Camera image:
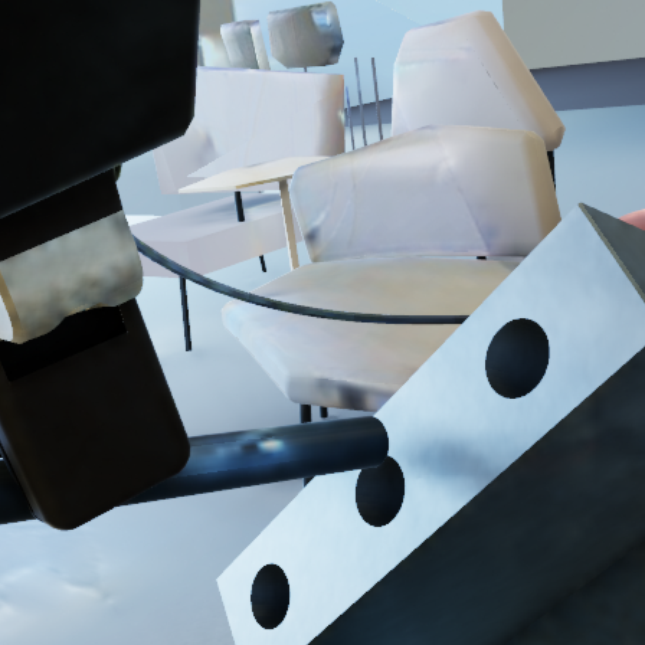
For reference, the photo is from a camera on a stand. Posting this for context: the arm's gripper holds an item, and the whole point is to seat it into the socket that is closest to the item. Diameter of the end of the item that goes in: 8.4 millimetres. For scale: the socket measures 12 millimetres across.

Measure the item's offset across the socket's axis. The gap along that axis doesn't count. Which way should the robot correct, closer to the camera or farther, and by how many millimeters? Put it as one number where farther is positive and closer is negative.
+1.5 mm
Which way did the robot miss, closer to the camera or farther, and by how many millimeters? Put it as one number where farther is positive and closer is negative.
-1.5 mm
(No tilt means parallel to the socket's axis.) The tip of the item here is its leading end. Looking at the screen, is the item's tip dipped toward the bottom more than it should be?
No
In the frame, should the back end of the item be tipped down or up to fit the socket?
up
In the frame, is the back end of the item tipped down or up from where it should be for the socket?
down
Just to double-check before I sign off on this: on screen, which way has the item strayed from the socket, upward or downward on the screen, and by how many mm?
Upward, 7.8 mm
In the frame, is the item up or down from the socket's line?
It's up from the line in the frame.
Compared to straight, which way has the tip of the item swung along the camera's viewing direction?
Toward the camera
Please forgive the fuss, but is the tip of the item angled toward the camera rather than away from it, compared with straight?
Yes
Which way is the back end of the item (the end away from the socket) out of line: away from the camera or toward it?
Away from the camera
